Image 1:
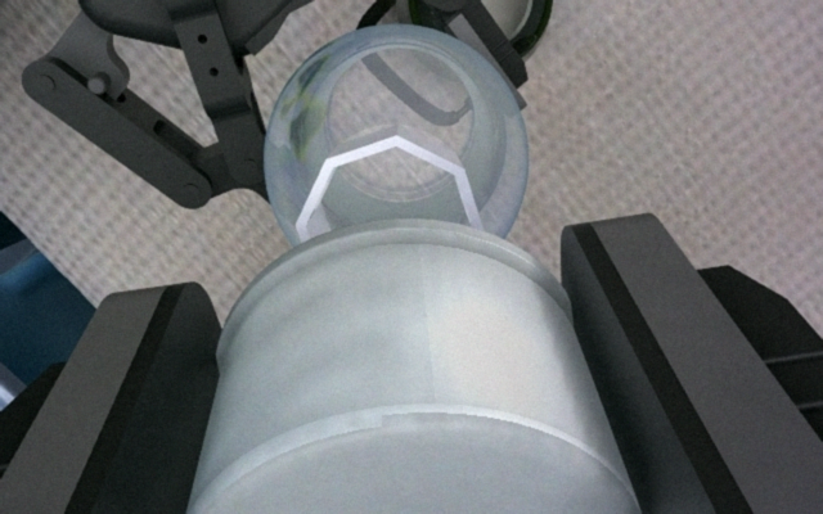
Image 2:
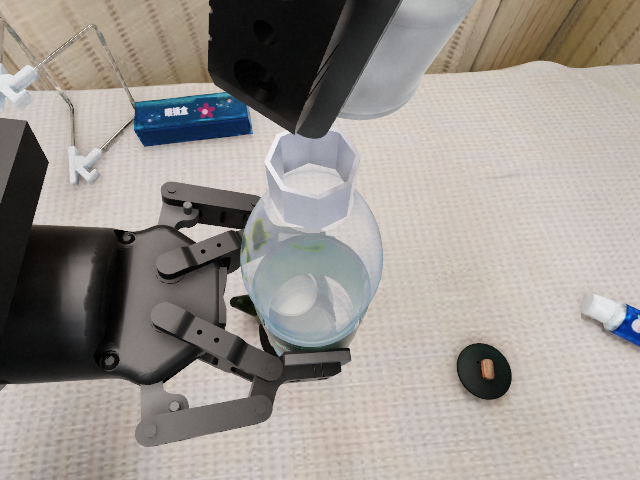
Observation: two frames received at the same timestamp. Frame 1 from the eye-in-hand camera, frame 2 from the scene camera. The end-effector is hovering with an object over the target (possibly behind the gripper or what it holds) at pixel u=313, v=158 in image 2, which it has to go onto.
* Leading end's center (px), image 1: [403, 374]
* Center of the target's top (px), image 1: [391, 231]
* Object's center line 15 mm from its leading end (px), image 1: [410, 509]
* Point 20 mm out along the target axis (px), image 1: [387, 271]
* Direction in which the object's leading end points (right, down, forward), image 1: [-0.05, -0.54, 0.84]
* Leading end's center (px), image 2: [340, 45]
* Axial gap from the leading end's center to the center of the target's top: 36 mm
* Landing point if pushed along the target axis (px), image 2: [332, 162]
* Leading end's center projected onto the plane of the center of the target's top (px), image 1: [403, 267]
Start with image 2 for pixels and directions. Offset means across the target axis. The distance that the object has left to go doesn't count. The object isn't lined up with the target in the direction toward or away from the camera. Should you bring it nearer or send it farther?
Farther
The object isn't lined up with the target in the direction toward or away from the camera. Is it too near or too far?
Too near
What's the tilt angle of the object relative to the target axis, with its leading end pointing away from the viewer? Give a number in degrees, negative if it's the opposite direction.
7.6
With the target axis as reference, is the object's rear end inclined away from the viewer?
No
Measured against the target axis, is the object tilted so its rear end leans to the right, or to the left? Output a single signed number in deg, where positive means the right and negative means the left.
15.7
